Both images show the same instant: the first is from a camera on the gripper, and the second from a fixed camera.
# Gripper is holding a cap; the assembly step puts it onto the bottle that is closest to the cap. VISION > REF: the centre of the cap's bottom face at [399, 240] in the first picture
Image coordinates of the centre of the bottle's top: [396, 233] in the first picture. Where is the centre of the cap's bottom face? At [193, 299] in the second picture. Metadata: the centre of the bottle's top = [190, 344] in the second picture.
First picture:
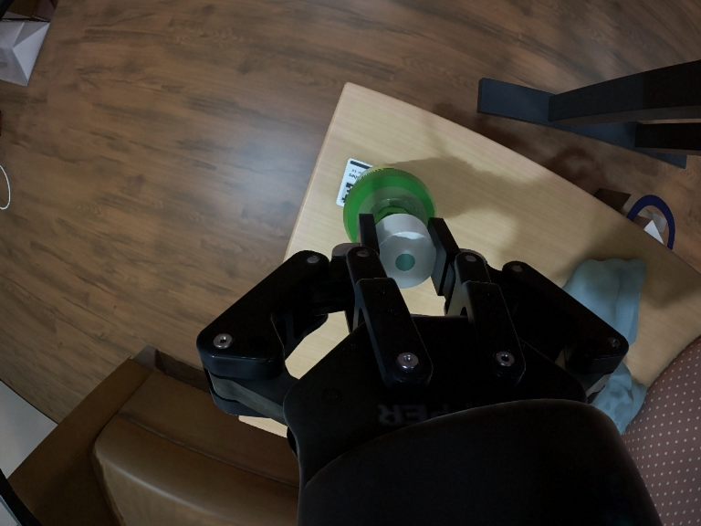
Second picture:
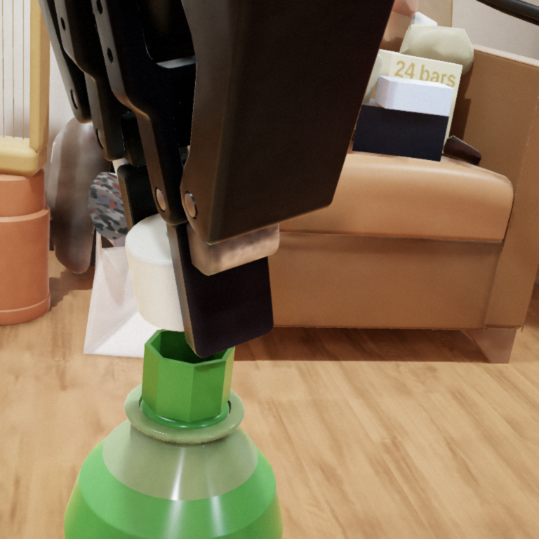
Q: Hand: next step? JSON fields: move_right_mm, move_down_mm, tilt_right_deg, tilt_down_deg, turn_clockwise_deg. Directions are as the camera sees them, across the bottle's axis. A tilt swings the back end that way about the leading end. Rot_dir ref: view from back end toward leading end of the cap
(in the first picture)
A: {"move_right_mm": -0.4, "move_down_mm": -0.4, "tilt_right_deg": -4, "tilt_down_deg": -15, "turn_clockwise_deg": 0}
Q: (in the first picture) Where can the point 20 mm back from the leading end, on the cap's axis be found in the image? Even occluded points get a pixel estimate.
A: [404, 261]
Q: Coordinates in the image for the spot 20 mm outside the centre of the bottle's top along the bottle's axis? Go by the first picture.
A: [399, 242]
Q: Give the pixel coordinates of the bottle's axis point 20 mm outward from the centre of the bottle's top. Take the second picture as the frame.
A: [196, 277]
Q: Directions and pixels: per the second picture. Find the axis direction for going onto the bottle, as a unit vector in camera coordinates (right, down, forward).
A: [-0.11, 0.93, 0.35]
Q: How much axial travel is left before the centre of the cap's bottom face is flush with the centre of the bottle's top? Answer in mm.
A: 14 mm
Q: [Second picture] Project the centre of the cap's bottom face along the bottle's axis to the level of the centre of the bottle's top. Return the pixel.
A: [189, 345]
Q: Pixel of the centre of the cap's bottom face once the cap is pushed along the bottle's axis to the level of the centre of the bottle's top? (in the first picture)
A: [396, 234]
